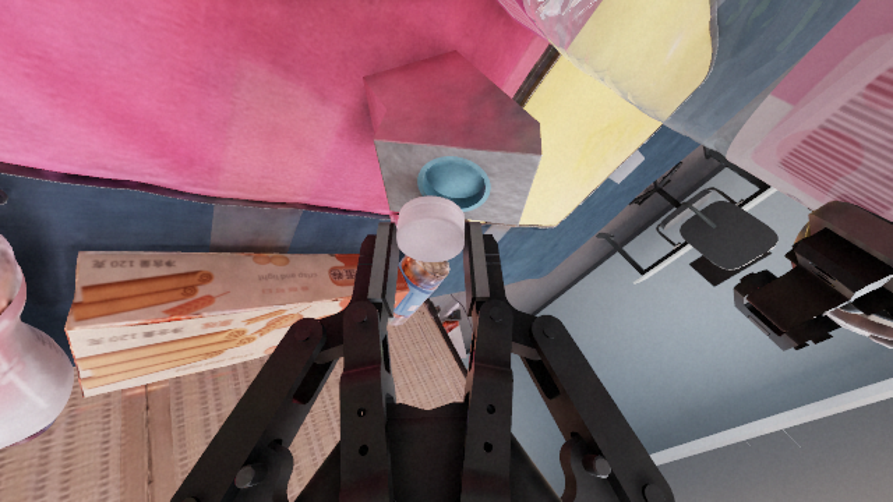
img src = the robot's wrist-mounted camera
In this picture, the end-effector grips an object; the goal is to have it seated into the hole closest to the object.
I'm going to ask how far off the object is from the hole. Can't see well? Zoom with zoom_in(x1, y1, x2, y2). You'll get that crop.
zoom_in(360, 120, 530, 290)
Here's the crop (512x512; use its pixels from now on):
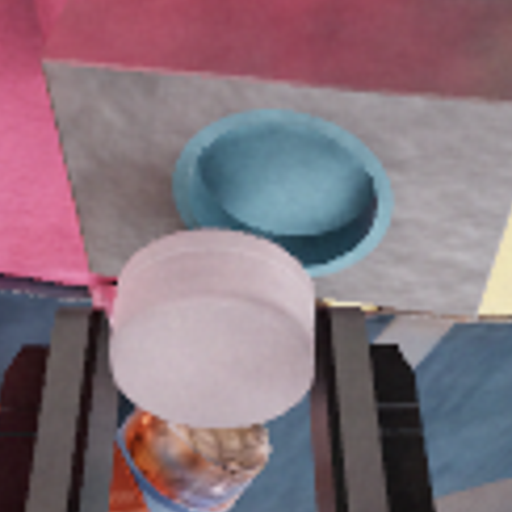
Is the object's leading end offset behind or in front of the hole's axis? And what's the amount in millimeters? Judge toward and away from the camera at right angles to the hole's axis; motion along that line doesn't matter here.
3 mm behind
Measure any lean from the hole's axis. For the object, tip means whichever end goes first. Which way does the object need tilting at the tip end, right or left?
Right
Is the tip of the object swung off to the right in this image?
No.
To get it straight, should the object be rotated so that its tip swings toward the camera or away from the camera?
Toward the camera
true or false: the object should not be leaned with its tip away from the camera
true
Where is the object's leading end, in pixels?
[216, 302]
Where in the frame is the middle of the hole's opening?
[281, 202]
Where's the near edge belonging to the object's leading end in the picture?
[228, 229]
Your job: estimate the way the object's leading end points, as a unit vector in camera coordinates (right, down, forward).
[0.01, -0.80, 0.60]
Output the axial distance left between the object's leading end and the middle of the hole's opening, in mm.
23
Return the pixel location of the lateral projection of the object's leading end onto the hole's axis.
[262, 301]
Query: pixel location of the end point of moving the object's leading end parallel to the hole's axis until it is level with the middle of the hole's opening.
[238, 204]
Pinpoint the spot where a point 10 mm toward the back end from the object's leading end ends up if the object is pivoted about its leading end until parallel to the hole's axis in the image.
[205, 350]
